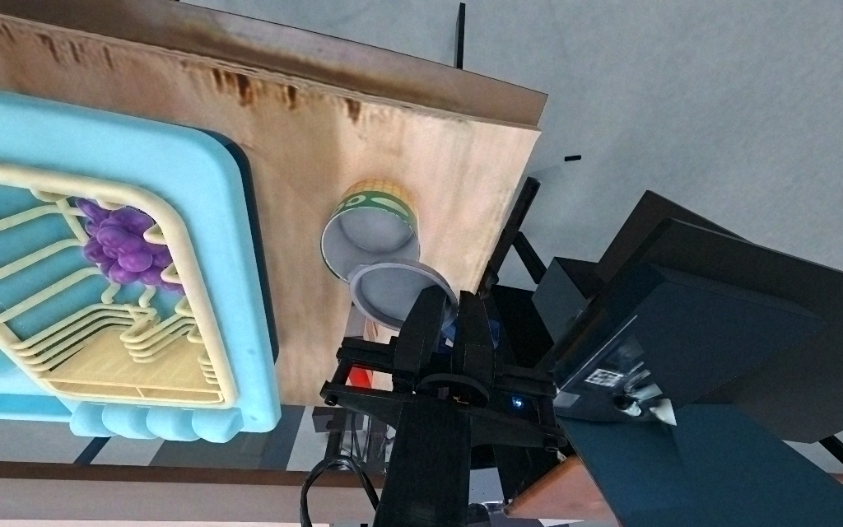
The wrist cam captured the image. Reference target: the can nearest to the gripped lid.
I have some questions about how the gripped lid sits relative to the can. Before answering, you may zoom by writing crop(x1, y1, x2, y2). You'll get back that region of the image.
crop(280, 110, 540, 370)
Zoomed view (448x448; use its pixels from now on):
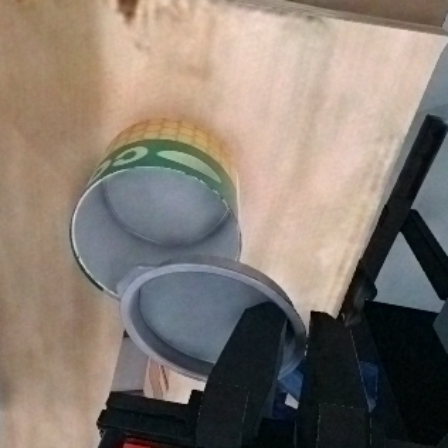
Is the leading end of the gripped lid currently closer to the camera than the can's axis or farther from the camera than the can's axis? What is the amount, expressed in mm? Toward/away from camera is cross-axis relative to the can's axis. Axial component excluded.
7.4 mm farther
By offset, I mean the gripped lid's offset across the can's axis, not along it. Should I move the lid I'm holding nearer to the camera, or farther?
I should move it nearer.
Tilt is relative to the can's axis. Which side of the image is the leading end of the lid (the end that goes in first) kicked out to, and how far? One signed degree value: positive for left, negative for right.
-10.8°
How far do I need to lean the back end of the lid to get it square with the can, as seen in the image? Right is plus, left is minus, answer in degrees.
10.8°
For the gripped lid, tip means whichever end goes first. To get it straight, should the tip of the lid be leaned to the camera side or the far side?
Lean it 12.2° to the far side.
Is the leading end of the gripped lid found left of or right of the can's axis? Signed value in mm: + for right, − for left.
+24.6
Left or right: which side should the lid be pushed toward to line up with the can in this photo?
left
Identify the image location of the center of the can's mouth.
[157, 243]
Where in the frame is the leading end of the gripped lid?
[217, 313]
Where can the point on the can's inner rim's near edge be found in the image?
[162, 168]
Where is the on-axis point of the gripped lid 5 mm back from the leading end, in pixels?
[214, 325]
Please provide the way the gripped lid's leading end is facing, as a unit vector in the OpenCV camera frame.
[0.19, -0.70, 0.69]
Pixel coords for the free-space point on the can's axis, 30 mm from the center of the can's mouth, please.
[147, 291]
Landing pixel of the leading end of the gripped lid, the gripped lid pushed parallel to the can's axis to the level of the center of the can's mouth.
[218, 265]
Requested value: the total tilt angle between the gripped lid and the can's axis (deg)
16.2
